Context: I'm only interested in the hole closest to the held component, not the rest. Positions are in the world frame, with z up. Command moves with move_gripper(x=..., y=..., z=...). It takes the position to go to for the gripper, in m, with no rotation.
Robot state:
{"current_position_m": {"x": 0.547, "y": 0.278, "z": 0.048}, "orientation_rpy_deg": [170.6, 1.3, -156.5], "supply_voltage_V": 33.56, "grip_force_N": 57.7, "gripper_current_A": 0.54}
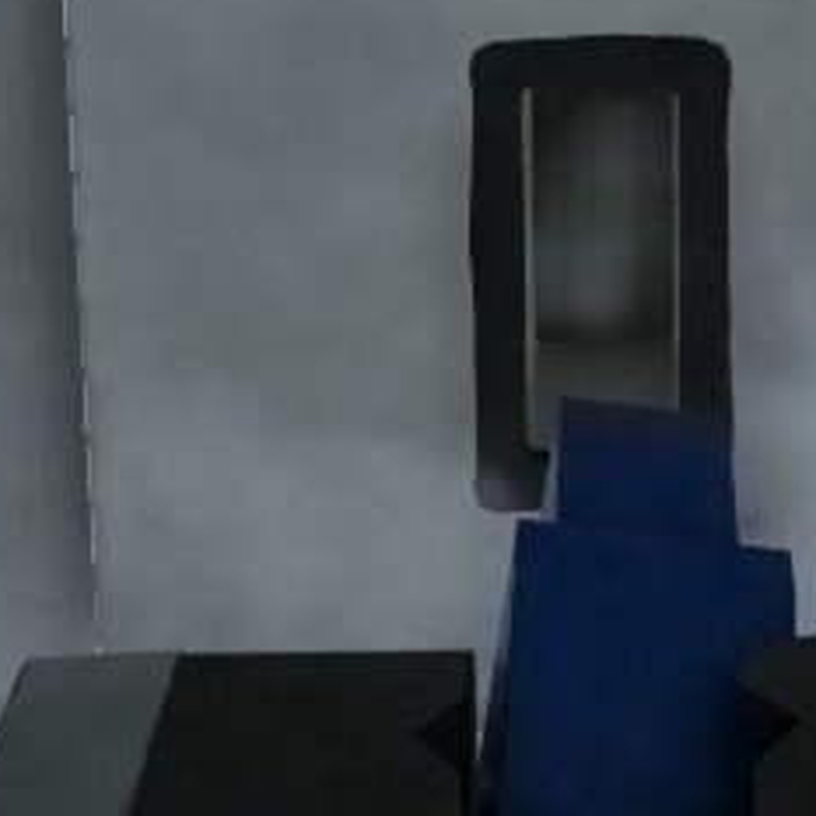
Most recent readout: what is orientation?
[170.6, 1.3, -156.5]
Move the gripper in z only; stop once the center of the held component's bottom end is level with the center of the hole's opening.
move_gripper(x=0.547, y=0.278, z=0.025)
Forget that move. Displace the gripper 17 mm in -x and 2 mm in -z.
move_gripper(x=0.530, y=0.278, z=0.046)
